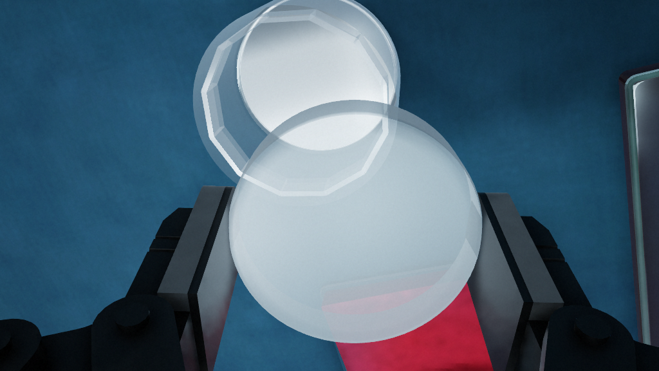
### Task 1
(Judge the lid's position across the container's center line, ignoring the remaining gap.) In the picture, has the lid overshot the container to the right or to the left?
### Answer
It has overshot to the right.
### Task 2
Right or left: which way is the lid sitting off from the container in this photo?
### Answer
right
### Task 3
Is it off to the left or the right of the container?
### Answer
right
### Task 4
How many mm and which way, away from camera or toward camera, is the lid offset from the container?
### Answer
11.9 mm away from the camera.
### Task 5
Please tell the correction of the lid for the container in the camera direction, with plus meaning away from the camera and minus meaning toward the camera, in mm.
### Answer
-11.9 mm
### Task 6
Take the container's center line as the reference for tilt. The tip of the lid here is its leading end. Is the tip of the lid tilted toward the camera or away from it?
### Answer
away
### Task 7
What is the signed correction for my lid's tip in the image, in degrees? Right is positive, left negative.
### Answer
5°
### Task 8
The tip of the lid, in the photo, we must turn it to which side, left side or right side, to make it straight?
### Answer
right
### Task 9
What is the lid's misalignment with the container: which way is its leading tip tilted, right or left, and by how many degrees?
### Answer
Left, 5 degrees
